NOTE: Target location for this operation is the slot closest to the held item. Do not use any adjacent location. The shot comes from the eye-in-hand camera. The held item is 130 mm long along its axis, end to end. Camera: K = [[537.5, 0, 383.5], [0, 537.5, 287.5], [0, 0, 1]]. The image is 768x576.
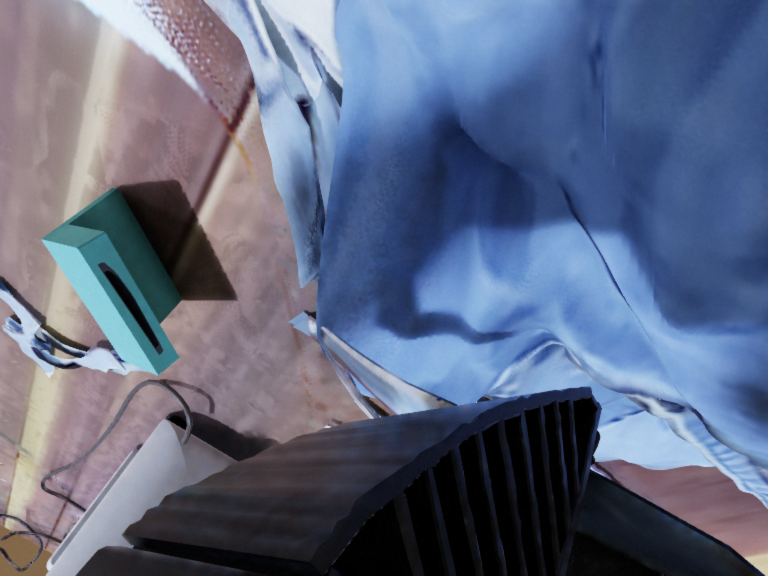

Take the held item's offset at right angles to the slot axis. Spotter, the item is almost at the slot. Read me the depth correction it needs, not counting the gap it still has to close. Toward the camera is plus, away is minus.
+4.3 mm

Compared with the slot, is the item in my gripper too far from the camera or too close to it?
It's too far from the camera.

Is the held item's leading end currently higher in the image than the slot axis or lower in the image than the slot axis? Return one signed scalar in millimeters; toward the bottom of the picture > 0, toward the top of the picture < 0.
0.2

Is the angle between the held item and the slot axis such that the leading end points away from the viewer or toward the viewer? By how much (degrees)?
31 degrees away

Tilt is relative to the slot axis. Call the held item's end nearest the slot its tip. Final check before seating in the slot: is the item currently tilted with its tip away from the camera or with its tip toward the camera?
It is tilted with its tip 31° away from the camera.

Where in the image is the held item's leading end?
(343, 381)

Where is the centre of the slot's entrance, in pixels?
(135, 309)

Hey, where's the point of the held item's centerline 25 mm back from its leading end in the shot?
(375, 398)

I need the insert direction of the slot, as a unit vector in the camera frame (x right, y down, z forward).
[-0.80, -0.16, 0.58]

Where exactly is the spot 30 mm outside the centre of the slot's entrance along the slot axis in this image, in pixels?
(175, 323)

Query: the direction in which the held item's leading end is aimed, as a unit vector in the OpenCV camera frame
[-0.41, -0.02, 0.91]

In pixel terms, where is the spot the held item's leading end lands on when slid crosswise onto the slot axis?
(336, 377)

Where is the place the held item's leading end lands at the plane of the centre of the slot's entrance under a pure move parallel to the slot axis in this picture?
(143, 312)
